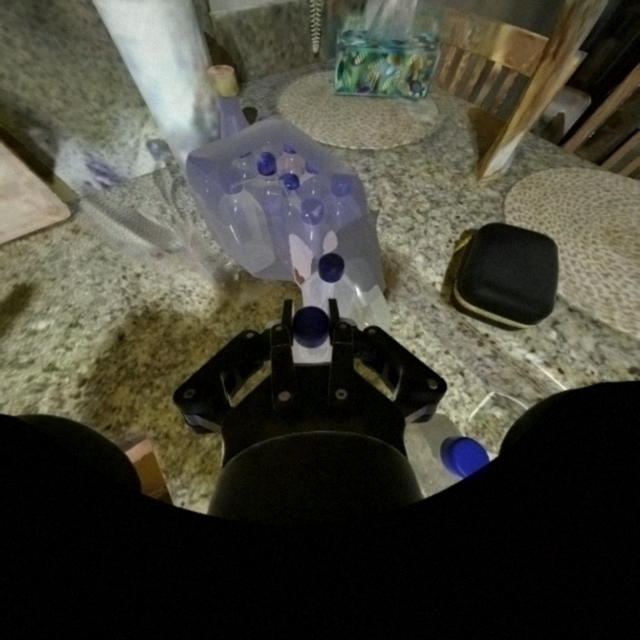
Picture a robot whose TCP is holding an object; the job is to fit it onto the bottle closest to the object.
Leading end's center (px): (311, 331)
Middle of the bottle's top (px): (313, 341)
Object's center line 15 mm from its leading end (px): (310, 323)
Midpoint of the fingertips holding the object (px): (310, 308)
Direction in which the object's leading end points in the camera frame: [-0.01, 0.50, 0.87]
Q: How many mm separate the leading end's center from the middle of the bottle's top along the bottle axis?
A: Hard to tell from this far: probably 17 to 39 mm. A closer look would help.
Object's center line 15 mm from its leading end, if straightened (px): (310, 324)
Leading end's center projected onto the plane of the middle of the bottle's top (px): (311, 341)
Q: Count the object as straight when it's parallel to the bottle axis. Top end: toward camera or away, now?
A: away
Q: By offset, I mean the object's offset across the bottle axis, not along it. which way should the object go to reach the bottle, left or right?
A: right
